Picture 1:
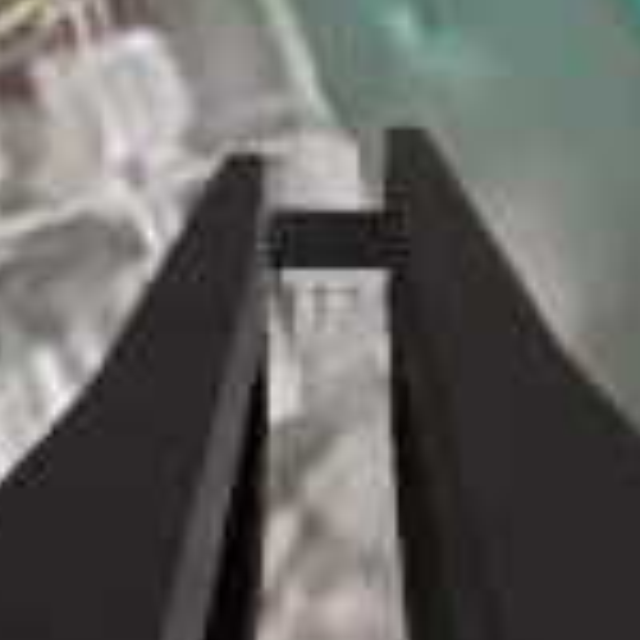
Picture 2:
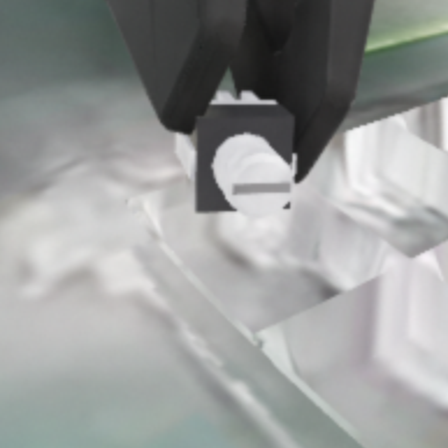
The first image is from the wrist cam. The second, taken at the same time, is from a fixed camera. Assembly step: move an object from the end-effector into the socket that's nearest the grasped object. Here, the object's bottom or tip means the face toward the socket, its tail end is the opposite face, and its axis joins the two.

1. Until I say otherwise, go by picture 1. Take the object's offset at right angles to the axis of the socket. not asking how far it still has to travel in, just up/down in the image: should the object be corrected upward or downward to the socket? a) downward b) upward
b

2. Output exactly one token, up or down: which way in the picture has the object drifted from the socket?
down

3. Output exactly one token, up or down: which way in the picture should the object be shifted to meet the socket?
up

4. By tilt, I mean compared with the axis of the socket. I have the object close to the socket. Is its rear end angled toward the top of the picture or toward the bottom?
Bottom

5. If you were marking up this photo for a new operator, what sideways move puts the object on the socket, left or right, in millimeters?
Left, 2.2 mm

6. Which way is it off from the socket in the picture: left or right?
Right

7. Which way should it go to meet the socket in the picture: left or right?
Left

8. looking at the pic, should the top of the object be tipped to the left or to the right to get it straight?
right

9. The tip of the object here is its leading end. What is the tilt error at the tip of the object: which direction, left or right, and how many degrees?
Right, 3°

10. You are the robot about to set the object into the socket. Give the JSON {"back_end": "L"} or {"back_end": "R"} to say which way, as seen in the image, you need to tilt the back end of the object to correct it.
{"back_end": "R"}
